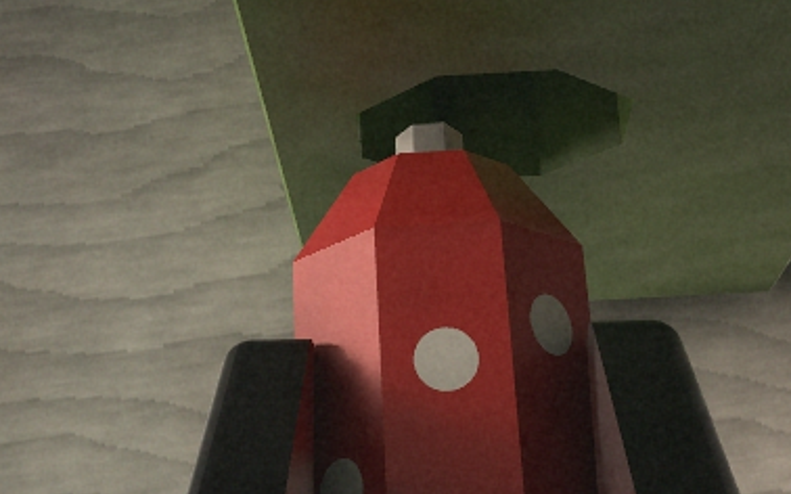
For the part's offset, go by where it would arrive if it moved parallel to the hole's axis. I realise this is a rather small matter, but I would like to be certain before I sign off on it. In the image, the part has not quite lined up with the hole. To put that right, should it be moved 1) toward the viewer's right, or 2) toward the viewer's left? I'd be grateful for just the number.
1

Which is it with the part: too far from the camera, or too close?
Too close to the camera, 3 mm.

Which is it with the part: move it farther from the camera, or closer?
Move it farther from the camera, 3 mm.

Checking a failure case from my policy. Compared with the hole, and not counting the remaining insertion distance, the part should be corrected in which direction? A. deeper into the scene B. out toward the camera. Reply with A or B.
A
